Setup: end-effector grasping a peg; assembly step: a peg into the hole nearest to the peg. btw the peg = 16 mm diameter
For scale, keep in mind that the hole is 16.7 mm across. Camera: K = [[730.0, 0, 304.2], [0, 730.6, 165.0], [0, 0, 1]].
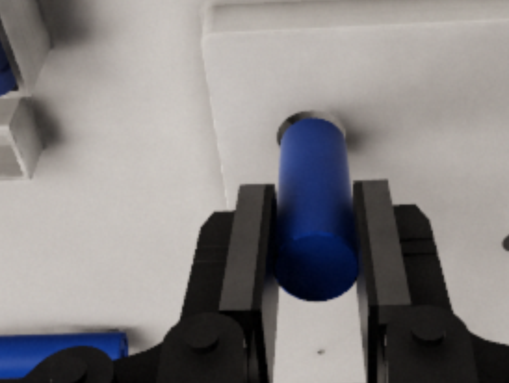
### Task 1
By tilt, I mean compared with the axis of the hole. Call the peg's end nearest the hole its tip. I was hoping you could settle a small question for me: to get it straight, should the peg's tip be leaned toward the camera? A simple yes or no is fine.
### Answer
Yes

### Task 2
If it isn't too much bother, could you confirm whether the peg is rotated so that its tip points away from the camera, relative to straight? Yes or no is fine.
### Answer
Yes

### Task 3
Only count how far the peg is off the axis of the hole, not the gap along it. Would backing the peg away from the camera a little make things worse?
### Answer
No
